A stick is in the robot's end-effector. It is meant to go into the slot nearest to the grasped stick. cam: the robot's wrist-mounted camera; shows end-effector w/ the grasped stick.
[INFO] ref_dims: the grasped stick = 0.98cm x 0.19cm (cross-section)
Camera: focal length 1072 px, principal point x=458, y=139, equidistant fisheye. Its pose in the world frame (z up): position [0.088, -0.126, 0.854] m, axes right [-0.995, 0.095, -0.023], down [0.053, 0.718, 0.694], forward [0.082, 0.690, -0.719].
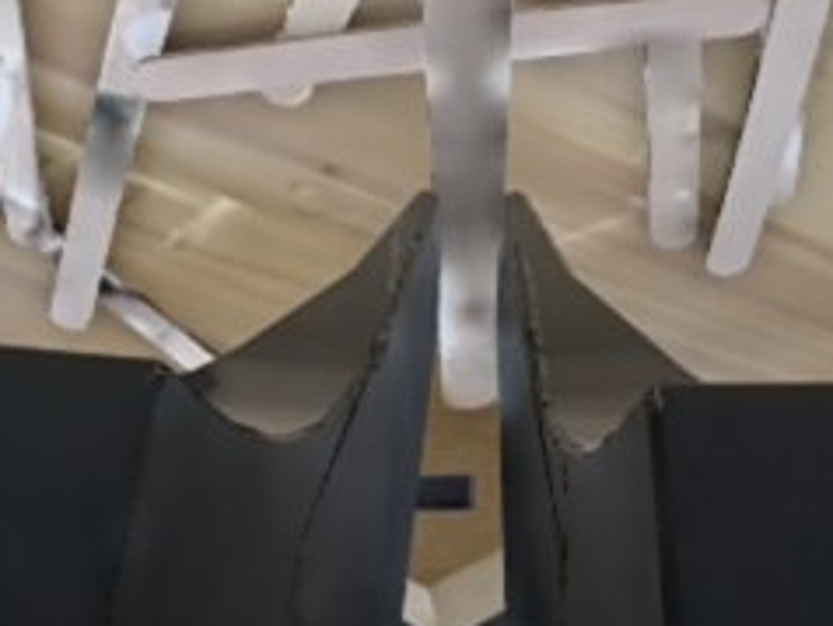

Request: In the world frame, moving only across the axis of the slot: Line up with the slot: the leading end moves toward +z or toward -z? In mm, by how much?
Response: +z, 9.6 mm
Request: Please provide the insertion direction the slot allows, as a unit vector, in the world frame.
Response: [0.01, 1.00, 0.00]
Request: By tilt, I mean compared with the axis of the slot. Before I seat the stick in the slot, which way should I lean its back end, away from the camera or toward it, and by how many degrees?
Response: Away from the camera, by 8 degrees.
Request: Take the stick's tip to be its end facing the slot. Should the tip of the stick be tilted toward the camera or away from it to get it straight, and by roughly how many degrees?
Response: Toward the camera, 8°
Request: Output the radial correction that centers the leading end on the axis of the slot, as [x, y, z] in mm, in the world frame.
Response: [8.8, 0.0, 9.6]
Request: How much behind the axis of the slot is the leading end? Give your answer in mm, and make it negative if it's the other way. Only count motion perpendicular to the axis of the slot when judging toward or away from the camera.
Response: 7.7
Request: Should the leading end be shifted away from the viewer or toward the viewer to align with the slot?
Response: toward
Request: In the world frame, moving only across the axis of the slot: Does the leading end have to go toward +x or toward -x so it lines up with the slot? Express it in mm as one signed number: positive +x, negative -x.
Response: 8.8
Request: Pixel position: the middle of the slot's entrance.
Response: x=431, y=492
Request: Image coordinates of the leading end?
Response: x=469, y=405
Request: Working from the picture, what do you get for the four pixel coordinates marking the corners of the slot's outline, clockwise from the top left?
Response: x=394, y=477, x=469, y=476, x=468, y=508, x=392, y=508
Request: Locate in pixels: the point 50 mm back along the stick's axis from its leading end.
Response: x=468, y=264
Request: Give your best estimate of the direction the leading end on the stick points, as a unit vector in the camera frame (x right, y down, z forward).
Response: [0.01, 0.63, 0.78]
